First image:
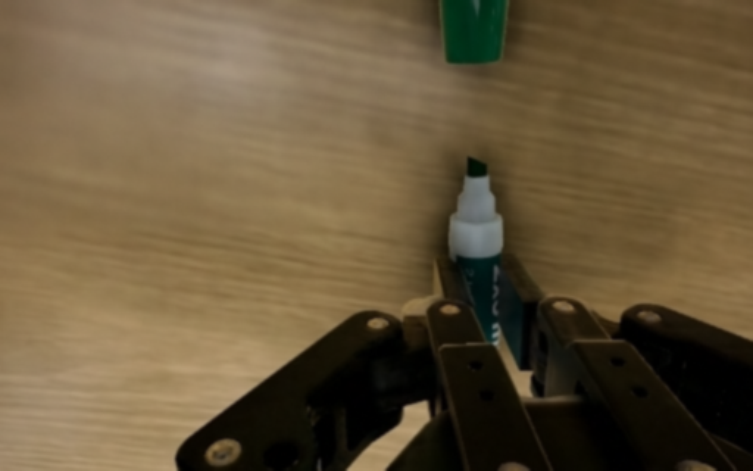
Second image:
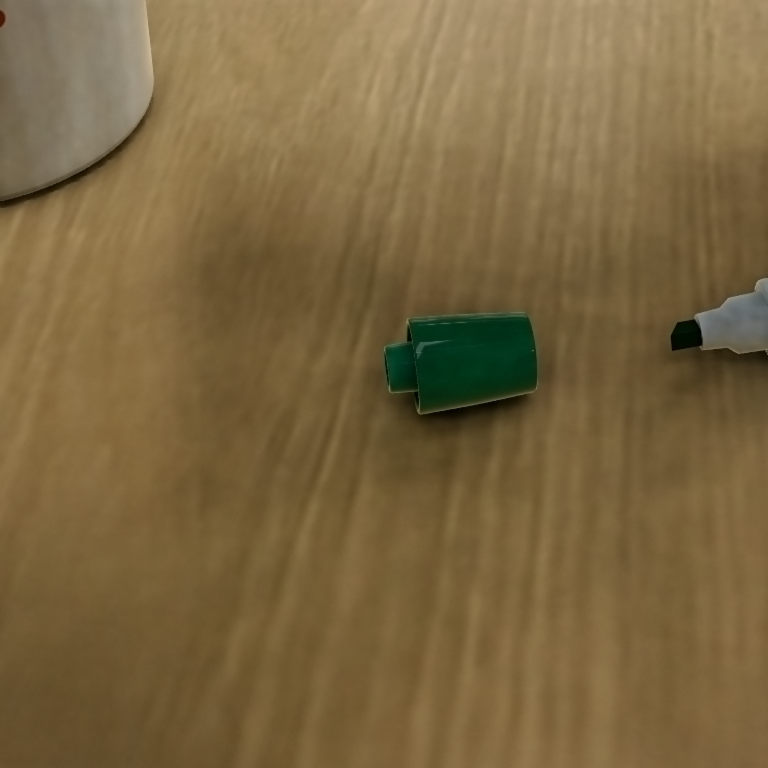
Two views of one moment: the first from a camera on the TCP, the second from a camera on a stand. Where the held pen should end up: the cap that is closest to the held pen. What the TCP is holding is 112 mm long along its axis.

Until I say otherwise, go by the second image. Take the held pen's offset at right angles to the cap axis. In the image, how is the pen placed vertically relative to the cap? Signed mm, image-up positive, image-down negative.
-1.0 mm

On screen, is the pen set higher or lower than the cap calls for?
lower

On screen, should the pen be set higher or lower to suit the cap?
higher

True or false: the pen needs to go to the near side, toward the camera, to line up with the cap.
True

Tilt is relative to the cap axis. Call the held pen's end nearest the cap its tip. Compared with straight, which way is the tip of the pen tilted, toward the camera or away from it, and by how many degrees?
Away from the camera, 5°

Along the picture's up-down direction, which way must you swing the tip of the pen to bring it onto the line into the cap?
Upward
